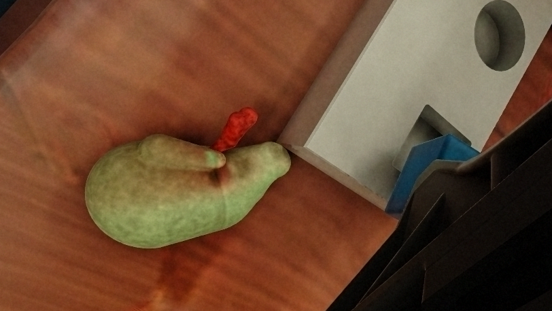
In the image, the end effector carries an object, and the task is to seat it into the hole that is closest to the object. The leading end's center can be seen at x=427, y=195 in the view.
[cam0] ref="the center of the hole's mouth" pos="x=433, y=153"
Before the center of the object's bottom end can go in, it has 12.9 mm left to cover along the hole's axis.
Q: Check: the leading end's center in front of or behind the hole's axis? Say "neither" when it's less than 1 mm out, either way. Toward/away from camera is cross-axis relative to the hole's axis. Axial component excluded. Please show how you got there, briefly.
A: Leading end at x=427, y=195, hole at x=433, y=153
Gap along the axis ≈ 12.9 mm
Pushed straight in, it lands at x=412, y=191
Its miss has a component of 14.2 px toward the viewer
Scale that way ≈ 1.87 px/mm
Offset = 14.2 / 1.87 = 7.6 mm
Answer: In front
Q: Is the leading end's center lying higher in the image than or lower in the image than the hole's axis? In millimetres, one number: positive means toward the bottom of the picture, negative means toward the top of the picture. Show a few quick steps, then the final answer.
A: Leading end at x=427, y=195, hole at x=433, y=153
Gap along the axis ≈ 12.9 mm
Pushed straight in, it lands at x=412, y=191
Its miss has a component of 41.2 px toward the bottom of the picture
Scale that way ≈ 2.24 px/mm
Offset = 41.2 / 2.24 = 18.4 mm
Answer: 18.4
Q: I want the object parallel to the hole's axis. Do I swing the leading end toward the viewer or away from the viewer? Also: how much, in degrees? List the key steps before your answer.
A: If it were straight, the object would be seen about 34° from end-on
It's seen about 28° from end-on
Its back end leans 34 - 28 = 6° toward the viewer, so its leading end points away from the viewer
Answer: Toward, 6 deg
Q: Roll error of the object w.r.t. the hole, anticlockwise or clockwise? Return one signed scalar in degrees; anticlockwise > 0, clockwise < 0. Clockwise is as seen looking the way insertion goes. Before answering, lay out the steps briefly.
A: Across its leading end, its midline runs from x=413, y=228 to x=440, y=162
Matched to the hole, that would run from x=412, y=227 to x=442, y=164
So it's rolled about 4° anticlockwise
Answer: 4
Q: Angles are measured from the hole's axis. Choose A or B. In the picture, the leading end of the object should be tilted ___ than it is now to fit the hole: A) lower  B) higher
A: B
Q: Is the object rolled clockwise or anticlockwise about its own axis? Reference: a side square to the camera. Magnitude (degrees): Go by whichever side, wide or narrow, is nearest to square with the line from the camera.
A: Clockwise, 32 deg
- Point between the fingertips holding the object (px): x=464, y=190
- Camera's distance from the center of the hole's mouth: 20.2 cm
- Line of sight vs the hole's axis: 34 deg
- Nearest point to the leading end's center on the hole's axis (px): x=450, y=155
